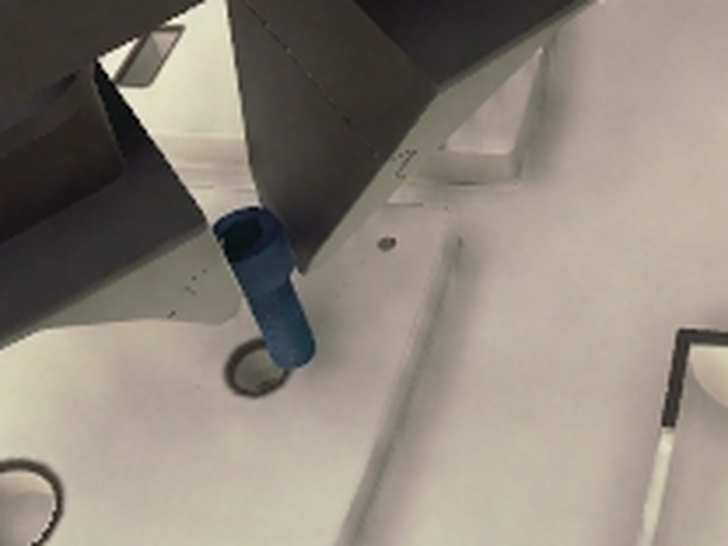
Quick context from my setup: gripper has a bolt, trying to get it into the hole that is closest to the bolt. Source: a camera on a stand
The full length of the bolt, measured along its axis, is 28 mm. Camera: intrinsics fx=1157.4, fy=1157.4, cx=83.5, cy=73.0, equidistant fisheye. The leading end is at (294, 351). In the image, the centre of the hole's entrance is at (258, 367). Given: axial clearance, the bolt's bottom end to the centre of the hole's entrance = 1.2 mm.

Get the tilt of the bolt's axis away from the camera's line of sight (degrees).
45 degrees

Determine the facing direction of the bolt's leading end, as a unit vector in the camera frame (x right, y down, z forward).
[0.39, 0.79, 0.47]

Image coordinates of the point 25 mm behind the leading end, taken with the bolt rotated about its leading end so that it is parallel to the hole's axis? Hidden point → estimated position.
(257, 253)

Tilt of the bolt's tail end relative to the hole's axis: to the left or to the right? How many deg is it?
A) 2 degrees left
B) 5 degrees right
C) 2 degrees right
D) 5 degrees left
A

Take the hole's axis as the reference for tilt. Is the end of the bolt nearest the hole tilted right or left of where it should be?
right

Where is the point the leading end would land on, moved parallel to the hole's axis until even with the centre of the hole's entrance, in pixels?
(295, 356)

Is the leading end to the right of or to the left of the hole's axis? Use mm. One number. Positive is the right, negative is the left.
6.4

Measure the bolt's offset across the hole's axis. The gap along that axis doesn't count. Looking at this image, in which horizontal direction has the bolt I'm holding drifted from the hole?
To the right.

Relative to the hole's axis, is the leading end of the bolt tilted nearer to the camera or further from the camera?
nearer

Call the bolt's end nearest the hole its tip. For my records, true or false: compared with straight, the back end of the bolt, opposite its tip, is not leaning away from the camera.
False

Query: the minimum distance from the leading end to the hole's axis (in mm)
6.4 mm
